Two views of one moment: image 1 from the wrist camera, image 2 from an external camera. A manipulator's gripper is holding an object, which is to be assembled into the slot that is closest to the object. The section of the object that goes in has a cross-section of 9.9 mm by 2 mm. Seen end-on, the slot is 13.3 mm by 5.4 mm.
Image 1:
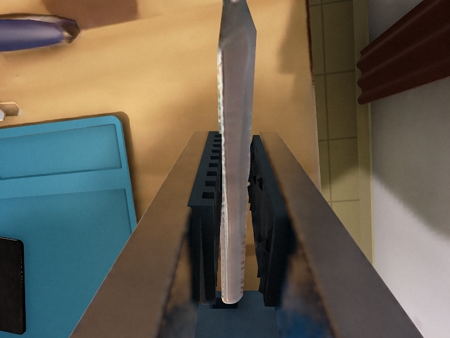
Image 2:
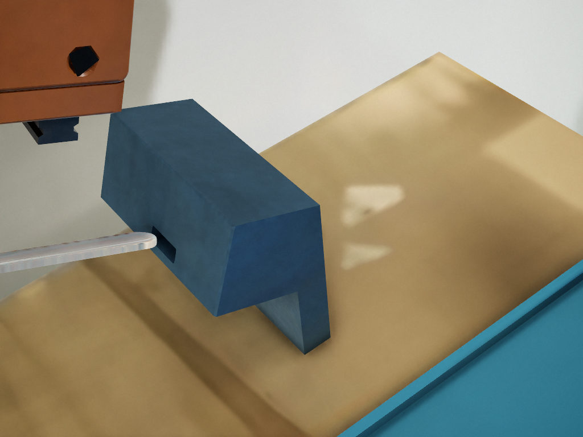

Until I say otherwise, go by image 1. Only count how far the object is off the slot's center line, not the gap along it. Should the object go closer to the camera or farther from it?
Farther
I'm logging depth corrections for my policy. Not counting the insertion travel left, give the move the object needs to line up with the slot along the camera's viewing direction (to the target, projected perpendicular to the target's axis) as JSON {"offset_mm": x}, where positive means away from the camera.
{"offset_mm": 1}
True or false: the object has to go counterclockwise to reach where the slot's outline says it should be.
False.
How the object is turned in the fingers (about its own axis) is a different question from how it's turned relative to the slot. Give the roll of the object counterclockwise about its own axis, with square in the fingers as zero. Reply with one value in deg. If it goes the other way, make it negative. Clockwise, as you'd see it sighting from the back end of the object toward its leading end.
11.7
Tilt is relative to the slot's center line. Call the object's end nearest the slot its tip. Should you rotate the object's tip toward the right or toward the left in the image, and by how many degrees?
Toward the right, 7.2°
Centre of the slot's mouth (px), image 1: (223, 303)
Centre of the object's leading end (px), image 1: (231, 302)
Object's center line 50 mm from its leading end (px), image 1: (232, 217)
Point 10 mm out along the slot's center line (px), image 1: (220, 289)
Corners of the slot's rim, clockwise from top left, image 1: (210, 297), (237, 297), (237, 308), (209, 308)
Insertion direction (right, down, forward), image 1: [0.13, 0.88, 0.45]
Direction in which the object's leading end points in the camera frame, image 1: [0.00, 0.89, 0.45]
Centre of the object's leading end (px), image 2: (155, 238)
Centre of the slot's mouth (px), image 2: (163, 244)
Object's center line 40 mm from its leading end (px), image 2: (22, 259)
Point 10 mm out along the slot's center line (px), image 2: (133, 251)
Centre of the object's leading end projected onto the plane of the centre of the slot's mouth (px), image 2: (156, 238)
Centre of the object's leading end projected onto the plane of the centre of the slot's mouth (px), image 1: (231, 302)
